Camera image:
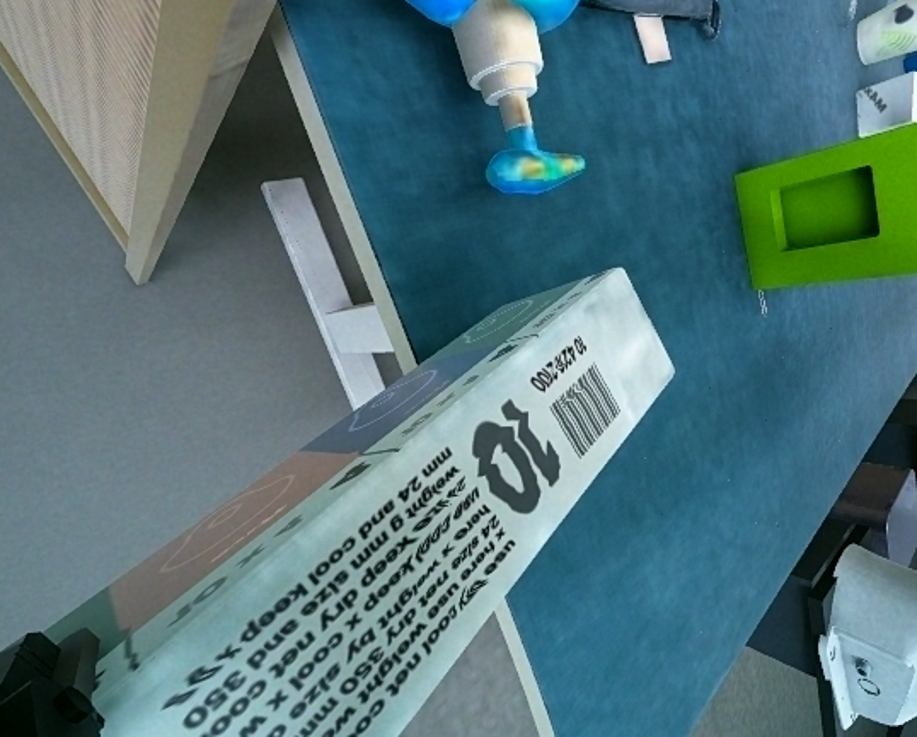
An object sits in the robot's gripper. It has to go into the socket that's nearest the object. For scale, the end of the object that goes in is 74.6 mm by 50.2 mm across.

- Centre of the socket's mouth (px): (821, 212)
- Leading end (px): (585, 335)
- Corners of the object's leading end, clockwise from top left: (507, 303), (628, 263), (677, 372), (554, 387)
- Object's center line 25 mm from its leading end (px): (553, 365)
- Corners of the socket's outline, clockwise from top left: (769, 190), (873, 164), (880, 237), (778, 252)
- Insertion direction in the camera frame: [0.69, -0.37, 0.62]
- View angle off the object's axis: 46°
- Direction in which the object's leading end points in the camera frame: [0.55, -0.54, 0.64]
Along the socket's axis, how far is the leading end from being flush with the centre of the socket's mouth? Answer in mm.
Hard to tell from this far: probably 273 to 320 mm. A closer look would help.
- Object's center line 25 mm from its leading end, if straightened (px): (544, 355)
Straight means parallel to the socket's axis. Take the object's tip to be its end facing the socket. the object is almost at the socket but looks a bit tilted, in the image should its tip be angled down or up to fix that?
its tip should be angled down.
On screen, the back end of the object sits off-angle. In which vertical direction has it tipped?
Down
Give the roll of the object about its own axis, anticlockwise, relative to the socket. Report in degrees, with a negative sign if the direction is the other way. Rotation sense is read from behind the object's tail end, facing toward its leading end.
6
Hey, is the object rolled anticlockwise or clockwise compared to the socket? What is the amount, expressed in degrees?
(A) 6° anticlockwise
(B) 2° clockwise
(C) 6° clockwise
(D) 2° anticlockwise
A
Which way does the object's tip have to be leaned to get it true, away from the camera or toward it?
Toward
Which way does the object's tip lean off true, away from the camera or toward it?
Away
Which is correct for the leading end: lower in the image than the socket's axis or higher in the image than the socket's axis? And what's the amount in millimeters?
4 mm lower
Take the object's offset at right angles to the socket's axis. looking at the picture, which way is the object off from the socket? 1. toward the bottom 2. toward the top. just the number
1
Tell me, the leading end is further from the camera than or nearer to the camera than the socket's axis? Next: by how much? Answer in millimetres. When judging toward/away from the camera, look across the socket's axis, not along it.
1 mm nearer
